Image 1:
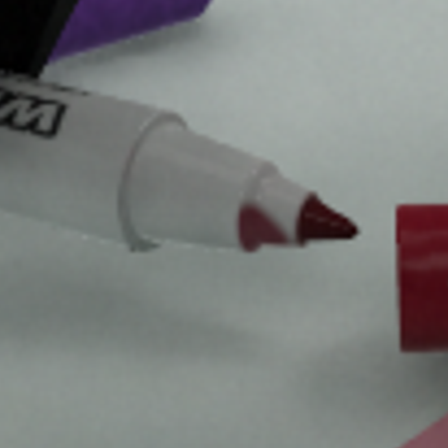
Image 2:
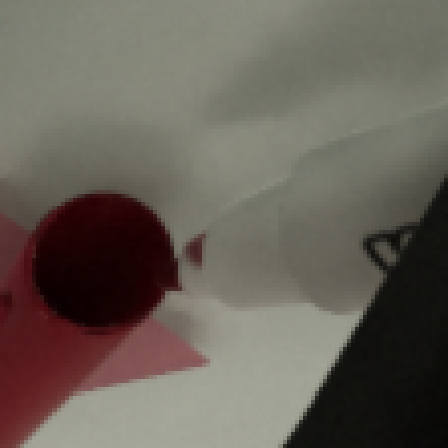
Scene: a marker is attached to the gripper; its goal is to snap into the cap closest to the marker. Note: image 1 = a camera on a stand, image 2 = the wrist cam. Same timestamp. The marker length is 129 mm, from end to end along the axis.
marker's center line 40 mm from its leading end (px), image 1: (50, 153)
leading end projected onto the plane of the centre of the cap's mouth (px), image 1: (397, 232)
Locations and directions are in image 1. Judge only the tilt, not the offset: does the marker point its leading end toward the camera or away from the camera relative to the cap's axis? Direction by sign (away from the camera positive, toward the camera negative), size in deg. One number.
-19
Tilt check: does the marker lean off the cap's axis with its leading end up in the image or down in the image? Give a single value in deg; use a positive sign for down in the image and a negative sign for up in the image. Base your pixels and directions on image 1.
15
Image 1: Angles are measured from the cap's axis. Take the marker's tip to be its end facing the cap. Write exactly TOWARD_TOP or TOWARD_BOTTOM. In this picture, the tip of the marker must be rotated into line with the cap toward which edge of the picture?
TOWARD_TOP
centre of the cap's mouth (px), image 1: (398, 279)
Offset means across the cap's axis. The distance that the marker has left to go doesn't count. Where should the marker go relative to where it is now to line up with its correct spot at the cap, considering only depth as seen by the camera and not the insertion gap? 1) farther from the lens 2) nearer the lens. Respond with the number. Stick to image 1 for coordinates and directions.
2
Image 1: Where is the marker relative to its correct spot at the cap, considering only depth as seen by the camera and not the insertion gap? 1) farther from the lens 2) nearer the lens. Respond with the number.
1
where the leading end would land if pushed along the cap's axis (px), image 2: (143, 296)
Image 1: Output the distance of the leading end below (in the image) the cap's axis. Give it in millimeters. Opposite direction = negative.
-5.0
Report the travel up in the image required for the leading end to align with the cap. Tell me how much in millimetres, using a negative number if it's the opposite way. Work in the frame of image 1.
-5.0
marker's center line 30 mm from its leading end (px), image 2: (375, 215)
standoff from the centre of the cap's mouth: 3.9 mm
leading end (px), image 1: (360, 233)
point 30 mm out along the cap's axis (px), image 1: (112, 286)
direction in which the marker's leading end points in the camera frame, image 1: [0.90, 0.26, -0.35]
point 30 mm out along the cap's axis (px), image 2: (209, 129)
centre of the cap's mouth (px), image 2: (102, 260)
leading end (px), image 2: (157, 281)
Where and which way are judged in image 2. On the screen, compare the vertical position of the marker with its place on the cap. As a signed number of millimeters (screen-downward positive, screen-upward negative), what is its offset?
+2.4 mm
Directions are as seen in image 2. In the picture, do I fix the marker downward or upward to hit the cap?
Fix it upward in the picture.
